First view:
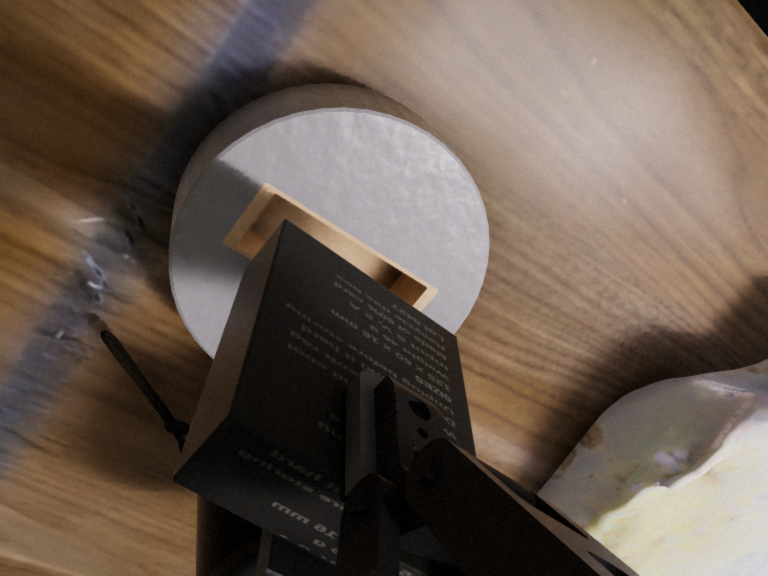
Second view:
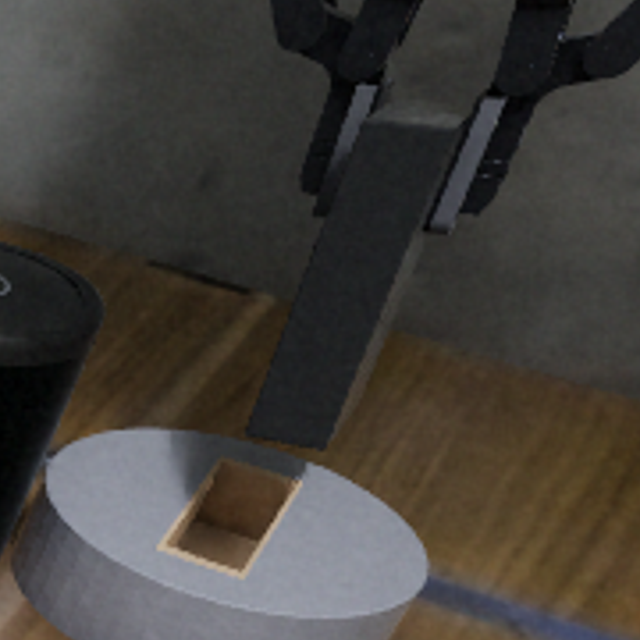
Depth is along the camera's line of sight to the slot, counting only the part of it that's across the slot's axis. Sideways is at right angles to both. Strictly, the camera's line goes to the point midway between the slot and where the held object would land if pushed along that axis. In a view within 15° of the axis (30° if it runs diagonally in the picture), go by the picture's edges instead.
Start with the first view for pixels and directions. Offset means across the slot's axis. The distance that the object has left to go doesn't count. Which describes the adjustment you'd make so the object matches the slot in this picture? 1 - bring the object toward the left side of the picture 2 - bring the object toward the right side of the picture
1
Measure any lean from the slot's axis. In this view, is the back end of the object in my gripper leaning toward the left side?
Yes
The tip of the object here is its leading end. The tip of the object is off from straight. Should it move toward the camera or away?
toward
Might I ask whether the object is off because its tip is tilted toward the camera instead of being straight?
No
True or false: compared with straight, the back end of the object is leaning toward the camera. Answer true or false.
true
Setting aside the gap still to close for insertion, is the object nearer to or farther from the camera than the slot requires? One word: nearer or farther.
nearer
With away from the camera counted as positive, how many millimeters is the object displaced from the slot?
-5.6 mm
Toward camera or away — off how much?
5.6 mm toward the camera.
